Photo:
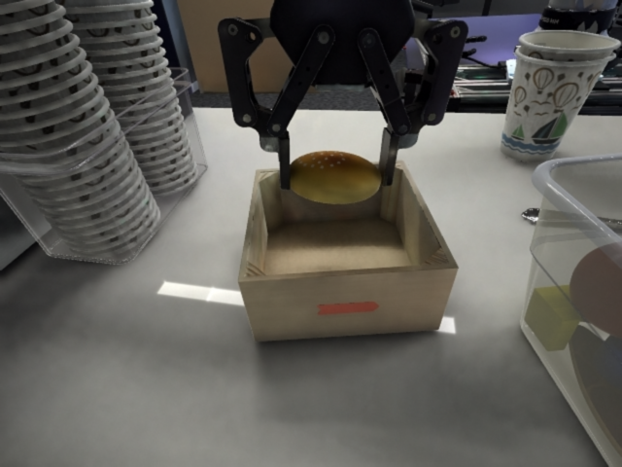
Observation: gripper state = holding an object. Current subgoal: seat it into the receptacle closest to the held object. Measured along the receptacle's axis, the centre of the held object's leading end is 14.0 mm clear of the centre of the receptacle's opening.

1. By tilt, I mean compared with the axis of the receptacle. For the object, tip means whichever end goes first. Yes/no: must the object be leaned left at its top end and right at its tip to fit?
yes
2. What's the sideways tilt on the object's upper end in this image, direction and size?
Right, 4.3°
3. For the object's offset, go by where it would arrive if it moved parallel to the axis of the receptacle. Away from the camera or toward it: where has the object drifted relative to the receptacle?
Away from it
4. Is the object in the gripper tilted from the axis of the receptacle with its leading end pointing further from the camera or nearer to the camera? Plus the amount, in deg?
nearer, 5.6°
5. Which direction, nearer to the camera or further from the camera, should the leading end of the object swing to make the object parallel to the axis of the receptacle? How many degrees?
further, 5.6°
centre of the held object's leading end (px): [333, 182]
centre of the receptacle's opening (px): [336, 209]
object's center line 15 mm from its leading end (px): [334, 163]
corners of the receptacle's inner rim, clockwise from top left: [259, 171], [400, 162], [449, 263], [244, 277]
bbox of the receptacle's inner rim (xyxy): [244, 162, 449, 277]
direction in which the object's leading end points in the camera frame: [-0.03, 0.82, 0.58]
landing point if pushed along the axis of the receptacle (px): [333, 197]
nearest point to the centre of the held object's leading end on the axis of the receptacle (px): [336, 193]
